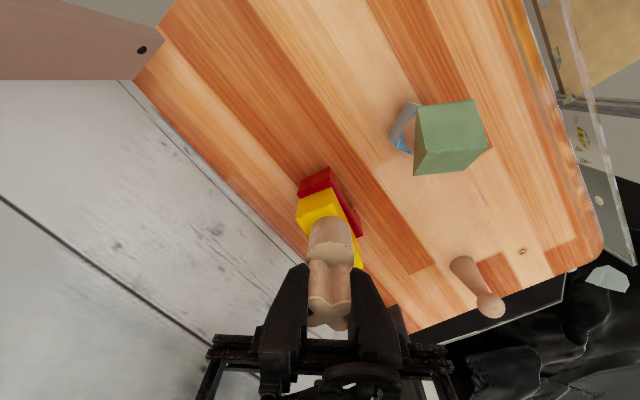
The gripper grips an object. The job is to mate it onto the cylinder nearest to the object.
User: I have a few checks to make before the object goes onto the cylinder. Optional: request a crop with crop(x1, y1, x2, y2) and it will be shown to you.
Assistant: crop(260, 230, 400, 370)
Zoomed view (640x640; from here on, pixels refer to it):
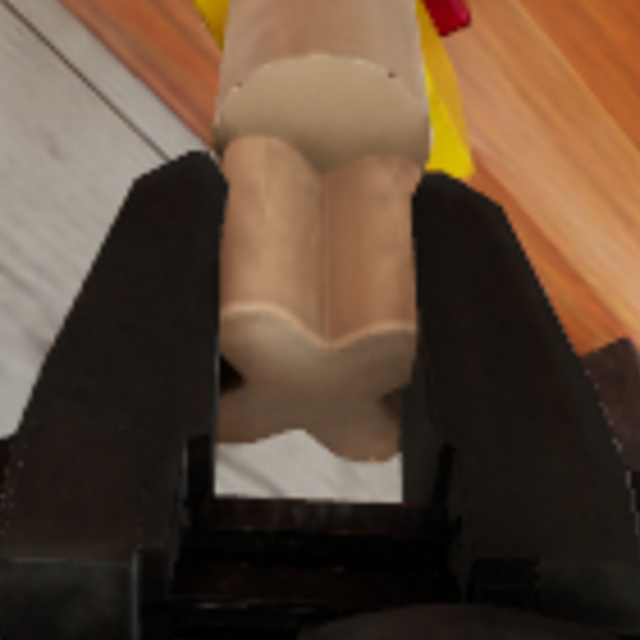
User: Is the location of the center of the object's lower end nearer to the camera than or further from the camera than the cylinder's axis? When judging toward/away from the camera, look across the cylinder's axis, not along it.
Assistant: further
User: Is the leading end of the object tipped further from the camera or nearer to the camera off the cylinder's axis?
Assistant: nearer
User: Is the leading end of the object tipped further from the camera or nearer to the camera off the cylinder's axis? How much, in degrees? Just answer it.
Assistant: nearer, 5°
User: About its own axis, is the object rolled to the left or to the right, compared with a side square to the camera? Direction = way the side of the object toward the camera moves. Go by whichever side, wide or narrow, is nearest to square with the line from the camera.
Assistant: right
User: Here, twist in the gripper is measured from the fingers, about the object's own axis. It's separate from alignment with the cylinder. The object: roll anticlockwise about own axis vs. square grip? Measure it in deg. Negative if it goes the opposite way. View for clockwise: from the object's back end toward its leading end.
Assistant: -8
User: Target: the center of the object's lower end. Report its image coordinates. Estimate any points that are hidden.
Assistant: (310, 215)
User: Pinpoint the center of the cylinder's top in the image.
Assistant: (322, 144)
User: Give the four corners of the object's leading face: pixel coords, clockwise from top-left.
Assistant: (228, 129), (430, 158), (383, 292), (199, 267)
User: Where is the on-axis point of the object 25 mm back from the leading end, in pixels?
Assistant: (311, 392)
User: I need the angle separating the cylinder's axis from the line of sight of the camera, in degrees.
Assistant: 41°
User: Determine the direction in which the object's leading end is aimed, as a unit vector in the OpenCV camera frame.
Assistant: [0.02, -0.52, 0.85]
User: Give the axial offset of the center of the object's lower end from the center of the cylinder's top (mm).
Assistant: 2 mm
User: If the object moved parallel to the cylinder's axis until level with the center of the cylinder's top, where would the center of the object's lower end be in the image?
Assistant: (310, 206)
